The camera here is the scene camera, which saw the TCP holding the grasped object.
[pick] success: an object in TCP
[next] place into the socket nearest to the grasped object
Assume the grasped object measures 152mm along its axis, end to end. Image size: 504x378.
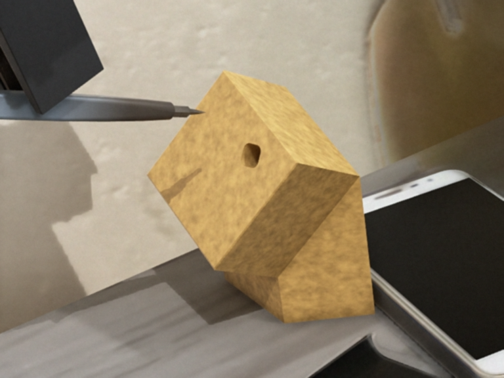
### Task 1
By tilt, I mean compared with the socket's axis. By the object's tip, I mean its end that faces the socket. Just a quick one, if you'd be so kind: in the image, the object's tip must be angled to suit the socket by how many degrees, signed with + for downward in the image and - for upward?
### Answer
+8.6°

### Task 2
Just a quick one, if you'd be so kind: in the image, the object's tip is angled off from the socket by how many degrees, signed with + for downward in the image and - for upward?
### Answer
-8.6°

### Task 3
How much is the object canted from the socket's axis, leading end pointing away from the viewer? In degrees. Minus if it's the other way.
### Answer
-8.0

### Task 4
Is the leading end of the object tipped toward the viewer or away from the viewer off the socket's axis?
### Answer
toward

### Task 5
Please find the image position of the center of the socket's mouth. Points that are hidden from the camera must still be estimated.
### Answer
[250, 155]

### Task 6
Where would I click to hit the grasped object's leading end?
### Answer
[203, 112]

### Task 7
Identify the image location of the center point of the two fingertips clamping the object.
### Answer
[54, 84]

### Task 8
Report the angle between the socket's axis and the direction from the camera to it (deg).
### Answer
41.2

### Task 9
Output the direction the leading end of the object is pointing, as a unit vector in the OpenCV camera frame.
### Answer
[0.76, 0.00, 0.64]

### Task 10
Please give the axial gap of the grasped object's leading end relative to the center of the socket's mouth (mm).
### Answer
28.1

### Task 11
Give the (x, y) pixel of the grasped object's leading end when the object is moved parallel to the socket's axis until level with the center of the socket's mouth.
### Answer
[256, 124]
